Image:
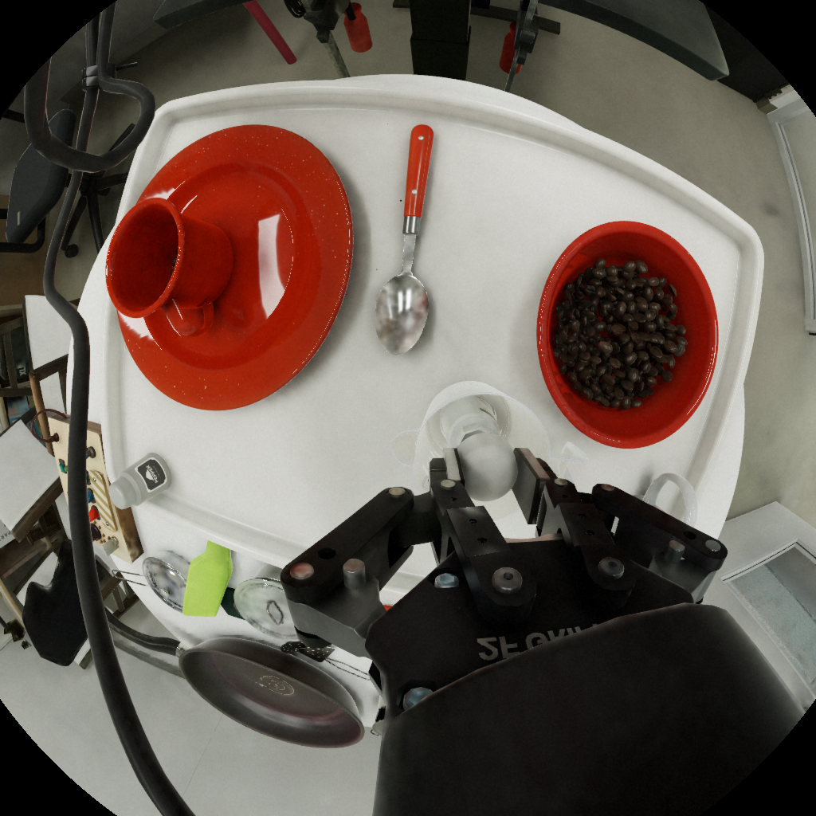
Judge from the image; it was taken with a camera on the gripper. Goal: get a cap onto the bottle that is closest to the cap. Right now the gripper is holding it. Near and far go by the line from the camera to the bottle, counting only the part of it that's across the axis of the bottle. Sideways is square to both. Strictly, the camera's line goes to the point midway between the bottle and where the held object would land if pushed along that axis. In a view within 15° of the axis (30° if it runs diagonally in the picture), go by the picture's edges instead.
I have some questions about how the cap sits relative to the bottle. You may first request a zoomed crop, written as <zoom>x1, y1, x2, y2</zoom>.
<zoom>410, 390, 540, 520</zoom>
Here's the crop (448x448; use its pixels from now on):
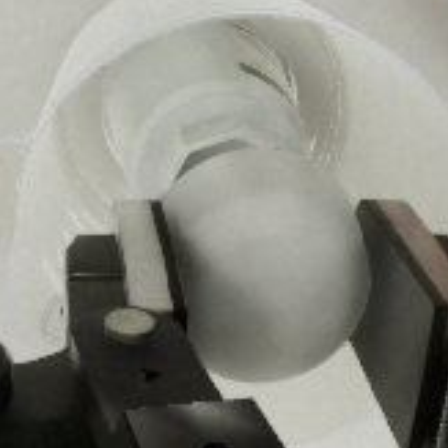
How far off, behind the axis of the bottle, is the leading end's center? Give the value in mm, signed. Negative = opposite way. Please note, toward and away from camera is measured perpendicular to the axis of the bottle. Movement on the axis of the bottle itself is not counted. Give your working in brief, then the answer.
Leading end at x=251, y=252, bottle at x=230, y=199
Gap along the axis ≈ 41.4 mm
Pushed straight on, it lands at x=221, y=161
Its miss has a component of 39.0 px toward the viewer
Scale that way ≈ 5.22 px/mm
Offset = 39.0 / 5.22 = 7.5 mm
Answer: -7.5
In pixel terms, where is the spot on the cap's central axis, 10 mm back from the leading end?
x=263, y=282
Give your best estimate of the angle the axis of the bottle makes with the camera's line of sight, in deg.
22
